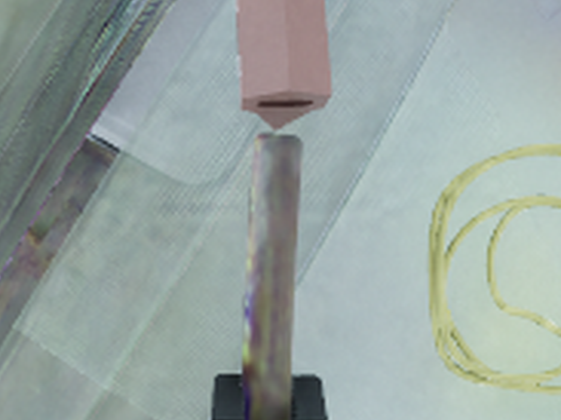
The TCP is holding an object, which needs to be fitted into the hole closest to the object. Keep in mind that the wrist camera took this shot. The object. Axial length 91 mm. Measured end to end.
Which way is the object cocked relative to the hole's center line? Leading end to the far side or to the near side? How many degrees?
1° to the near side

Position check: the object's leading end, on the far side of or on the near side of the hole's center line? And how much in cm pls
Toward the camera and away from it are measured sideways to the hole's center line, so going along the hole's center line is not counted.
Unclear from this view: probably between 0.80 cm to the near side and 0.60 cm to the far side. A closer look or another angle would help.

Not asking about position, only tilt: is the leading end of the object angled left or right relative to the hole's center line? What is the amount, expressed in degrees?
4° right

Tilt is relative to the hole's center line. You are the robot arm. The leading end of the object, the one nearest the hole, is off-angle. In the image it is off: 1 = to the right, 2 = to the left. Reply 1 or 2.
1
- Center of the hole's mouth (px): (285, 103)
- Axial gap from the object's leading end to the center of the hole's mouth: 0.77 cm
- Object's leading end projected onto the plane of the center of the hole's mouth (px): (276, 106)
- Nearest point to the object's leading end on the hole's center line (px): (286, 132)
